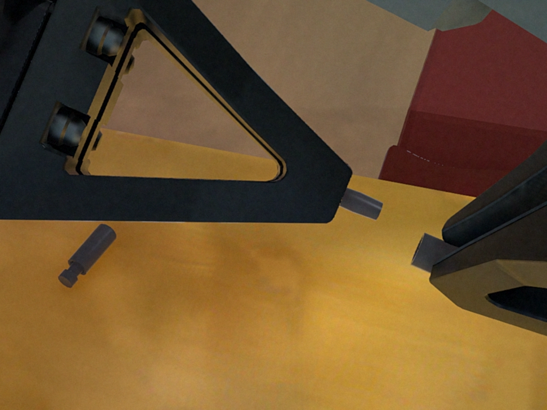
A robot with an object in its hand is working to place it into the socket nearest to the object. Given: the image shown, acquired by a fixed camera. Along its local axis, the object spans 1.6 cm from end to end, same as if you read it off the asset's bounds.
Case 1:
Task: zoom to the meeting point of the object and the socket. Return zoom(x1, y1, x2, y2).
zoom(320, 160, 470, 310)
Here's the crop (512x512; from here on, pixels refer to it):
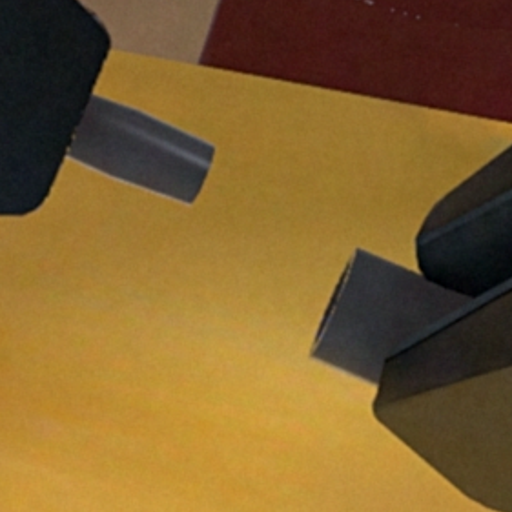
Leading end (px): (201, 175)
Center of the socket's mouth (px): (333, 303)
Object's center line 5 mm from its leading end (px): (136, 148)
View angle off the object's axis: 81 deg
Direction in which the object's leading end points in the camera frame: [0.93, 0.37, 0.04]
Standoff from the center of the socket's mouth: 0.012 m
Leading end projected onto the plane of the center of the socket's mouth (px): (360, 243)
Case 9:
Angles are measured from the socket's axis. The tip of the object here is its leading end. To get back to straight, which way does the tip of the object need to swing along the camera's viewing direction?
Toward the camera
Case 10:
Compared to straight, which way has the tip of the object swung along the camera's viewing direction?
Away from the camera
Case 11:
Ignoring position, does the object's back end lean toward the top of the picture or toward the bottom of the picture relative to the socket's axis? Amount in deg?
2 deg down
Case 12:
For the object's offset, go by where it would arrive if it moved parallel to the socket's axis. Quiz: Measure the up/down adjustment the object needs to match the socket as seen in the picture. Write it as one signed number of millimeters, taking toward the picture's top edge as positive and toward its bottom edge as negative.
-5 mm
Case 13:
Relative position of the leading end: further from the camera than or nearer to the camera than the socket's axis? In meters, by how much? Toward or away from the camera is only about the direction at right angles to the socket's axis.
Hard to tell from this view: somewhere between 0.010 m nearer and 0.001 m further. I'd look again from closer, or from another side.
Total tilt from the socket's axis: 9 deg
